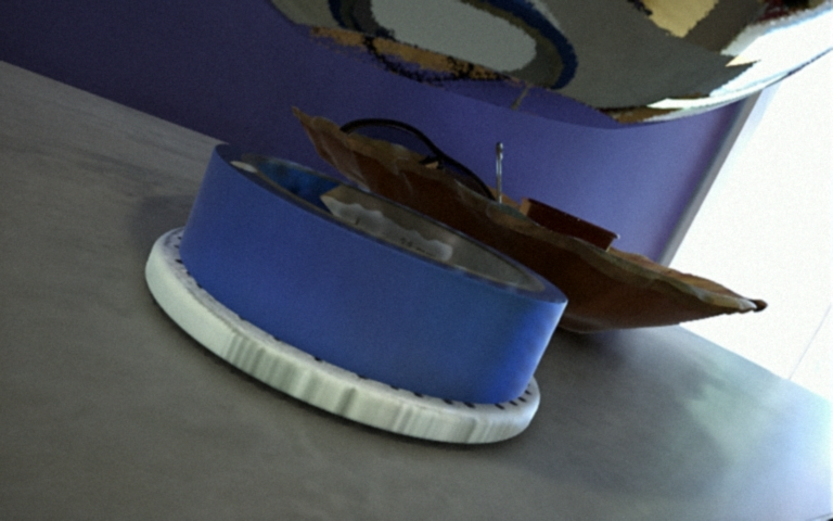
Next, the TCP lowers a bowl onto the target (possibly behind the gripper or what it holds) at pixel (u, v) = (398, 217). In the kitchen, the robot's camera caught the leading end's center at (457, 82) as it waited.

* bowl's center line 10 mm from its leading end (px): (469, 42)
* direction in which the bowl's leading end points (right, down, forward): [-0.28, 0.93, 0.23]

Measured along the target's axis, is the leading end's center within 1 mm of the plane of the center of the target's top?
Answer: no
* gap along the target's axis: 37 mm
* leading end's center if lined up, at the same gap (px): (458, 79)
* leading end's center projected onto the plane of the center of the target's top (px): (400, 216)
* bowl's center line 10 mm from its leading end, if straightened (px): (473, 44)

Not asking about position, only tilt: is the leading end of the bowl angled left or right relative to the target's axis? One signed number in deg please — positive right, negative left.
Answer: 7

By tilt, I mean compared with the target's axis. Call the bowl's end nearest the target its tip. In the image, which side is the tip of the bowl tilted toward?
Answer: Right

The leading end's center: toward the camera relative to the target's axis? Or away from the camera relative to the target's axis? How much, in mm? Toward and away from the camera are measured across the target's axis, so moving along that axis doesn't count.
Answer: Hard to tell from this view: somewhere between 2 mm toward and 11 mm away. I'd look again from closer, or from another side.

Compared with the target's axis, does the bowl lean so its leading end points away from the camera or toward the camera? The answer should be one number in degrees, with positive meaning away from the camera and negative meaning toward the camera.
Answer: 4

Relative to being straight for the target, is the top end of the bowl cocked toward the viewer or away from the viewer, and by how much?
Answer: Toward the viewer, 4°
